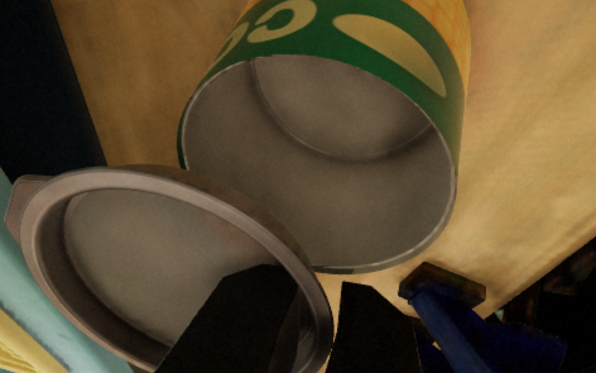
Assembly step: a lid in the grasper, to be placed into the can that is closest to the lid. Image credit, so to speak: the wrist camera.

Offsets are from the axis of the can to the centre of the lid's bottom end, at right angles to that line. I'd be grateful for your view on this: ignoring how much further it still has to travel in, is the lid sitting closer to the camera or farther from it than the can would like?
farther
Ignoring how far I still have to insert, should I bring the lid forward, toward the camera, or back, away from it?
I should bring it forward.
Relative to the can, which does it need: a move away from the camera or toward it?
toward
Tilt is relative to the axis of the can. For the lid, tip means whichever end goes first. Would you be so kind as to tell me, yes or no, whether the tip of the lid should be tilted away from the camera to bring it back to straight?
No
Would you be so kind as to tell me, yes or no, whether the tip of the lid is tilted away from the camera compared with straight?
Yes
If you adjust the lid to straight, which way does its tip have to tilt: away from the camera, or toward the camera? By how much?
Toward the camera, 10 degrees
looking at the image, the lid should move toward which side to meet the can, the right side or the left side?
the right side
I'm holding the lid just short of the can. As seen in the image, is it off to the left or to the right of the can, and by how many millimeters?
To the left, 16.9 mm
